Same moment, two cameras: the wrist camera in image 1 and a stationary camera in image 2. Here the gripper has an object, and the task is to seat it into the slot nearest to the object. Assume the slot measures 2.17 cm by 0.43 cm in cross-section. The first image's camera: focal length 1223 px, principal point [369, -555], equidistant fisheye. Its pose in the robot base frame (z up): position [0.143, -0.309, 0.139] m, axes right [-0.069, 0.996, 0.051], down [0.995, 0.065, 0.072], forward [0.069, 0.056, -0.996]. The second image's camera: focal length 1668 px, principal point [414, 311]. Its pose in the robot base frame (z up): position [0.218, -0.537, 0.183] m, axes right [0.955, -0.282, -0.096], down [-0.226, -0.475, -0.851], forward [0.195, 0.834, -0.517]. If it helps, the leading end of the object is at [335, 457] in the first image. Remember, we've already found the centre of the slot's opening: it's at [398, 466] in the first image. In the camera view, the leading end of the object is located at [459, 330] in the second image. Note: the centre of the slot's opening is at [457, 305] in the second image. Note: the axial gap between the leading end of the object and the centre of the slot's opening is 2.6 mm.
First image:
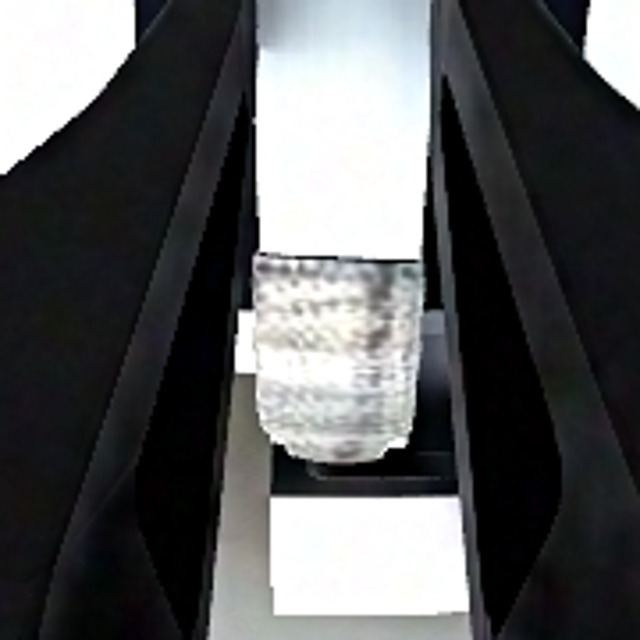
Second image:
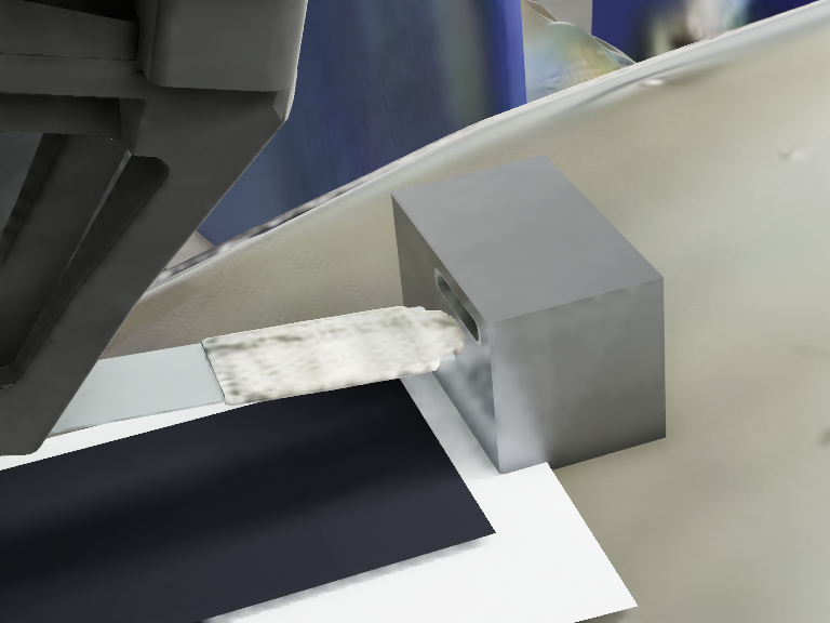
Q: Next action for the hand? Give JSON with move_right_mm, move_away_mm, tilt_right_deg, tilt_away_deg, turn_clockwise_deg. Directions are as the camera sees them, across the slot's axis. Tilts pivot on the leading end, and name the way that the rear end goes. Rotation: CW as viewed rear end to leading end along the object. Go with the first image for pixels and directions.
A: {"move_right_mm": 8.2, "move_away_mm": 0.8, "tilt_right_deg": 0, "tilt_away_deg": 6, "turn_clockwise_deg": -3}
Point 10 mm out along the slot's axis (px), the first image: [401, 422]
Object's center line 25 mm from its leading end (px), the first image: [336, 352]
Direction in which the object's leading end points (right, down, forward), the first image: [-0.02, 0.98, 0.18]
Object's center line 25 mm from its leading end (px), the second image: [321, 354]
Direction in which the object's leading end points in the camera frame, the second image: [0.94, -0.16, 0.29]
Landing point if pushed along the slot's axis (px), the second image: [473, 326]
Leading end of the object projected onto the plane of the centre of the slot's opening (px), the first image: [335, 468]
